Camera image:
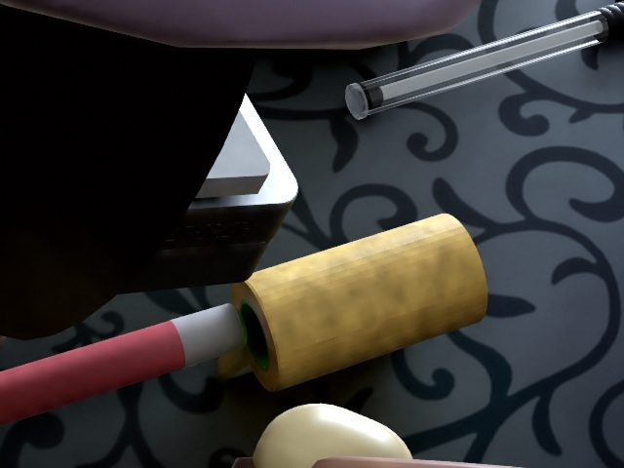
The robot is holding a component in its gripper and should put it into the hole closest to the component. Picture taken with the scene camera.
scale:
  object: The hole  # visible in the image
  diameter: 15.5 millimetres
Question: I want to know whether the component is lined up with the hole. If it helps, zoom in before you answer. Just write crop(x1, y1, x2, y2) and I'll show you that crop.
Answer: crop(60, 170, 340, 450)
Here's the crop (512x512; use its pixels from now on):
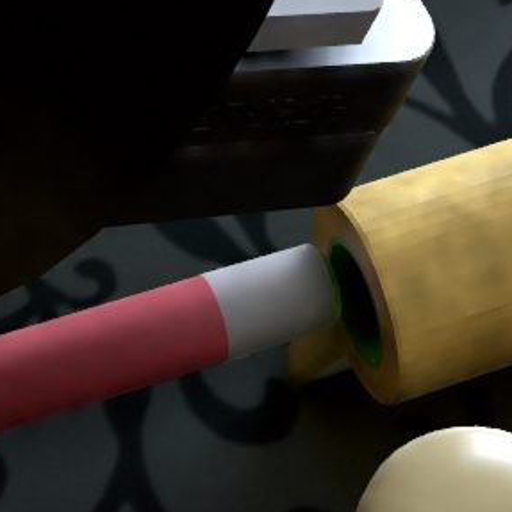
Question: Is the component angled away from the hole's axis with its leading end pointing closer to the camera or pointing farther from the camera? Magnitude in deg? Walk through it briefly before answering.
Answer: If it were straight, the component would be seen about 75° from end-on
It's seen about 73° from end-on
Its tail end leans 75 - 73 = 2° closer to the camera, so its leading end points farther from the camera
=> Farther, 2 degrees
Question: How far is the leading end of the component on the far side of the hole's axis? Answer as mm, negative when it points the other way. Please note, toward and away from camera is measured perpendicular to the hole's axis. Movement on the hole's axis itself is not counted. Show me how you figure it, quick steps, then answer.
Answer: Leading end at (326, 282), hole at (354, 302)
Gap along the axis ≈ 0.3 mm
Pushed straight in, it lands at (328, 282)
Its miss has a component of 18.7 px farther from the camera
Scale that way ≈ 2.12 px/mm
Offset = 18.7 / 2.12 = 8.8 mm
=> 8.8
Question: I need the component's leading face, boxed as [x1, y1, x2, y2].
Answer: [309, 241, 344, 324]
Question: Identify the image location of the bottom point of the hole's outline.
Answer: (374, 361)
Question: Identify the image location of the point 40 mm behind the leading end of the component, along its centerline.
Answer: (30, 374)
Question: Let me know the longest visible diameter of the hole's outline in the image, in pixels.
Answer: 124 px
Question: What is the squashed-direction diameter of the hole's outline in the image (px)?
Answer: 33 px
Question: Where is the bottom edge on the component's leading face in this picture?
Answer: (339, 324)
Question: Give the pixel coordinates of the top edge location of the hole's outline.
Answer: (335, 243)
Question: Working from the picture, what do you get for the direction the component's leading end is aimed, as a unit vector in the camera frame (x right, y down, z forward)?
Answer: [0.90, -0.26, 0.35]
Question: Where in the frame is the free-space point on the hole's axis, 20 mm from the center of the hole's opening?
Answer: (206, 350)
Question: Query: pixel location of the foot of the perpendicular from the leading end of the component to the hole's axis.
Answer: (352, 302)
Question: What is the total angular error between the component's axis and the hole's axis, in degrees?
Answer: 2 degrees
